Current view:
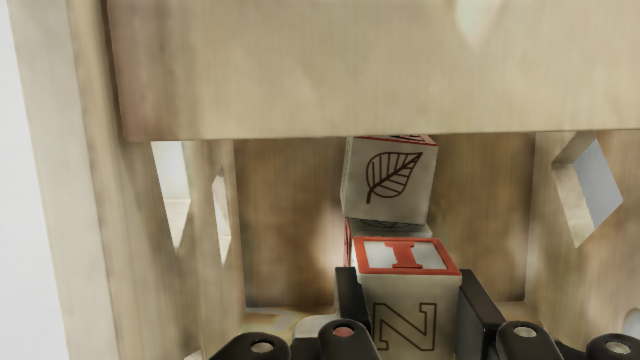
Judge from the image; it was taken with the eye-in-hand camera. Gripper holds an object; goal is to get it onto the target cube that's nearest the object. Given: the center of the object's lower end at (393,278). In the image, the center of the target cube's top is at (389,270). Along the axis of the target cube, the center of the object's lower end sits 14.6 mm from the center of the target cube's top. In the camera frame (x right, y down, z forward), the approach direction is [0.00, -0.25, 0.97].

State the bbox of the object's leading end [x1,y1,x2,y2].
[348, 235, 440, 320]
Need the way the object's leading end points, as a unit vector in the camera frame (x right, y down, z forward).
[-0.01, -0.25, 0.97]
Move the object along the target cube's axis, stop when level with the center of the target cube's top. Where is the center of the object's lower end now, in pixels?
(388,261)
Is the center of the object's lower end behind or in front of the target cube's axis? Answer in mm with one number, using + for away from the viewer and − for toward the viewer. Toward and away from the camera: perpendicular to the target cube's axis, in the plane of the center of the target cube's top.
-3.5
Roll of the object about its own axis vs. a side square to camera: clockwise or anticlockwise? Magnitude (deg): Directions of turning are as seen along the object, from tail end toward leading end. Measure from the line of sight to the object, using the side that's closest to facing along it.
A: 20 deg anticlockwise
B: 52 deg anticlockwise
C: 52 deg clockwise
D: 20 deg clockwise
D
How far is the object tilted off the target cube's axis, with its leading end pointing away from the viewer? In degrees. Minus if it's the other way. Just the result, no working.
0
